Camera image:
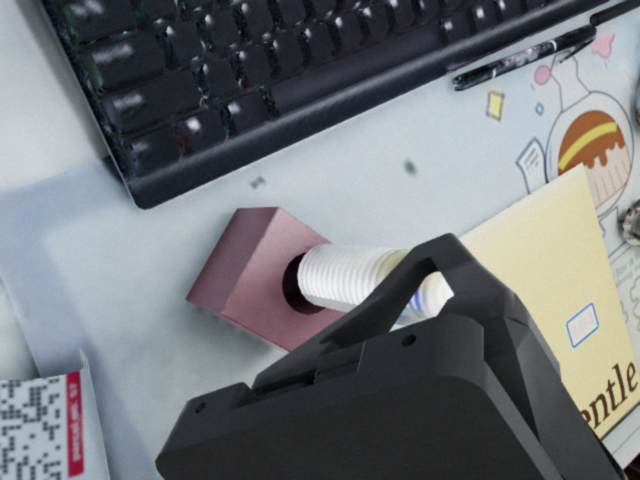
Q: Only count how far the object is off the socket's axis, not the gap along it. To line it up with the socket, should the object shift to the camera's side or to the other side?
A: the camera's side
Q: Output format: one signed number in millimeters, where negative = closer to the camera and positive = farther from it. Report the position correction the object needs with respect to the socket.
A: -1.8
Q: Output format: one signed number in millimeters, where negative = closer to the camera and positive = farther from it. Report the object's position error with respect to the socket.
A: 1.8
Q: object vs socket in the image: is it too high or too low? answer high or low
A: high
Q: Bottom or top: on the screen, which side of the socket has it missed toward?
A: top
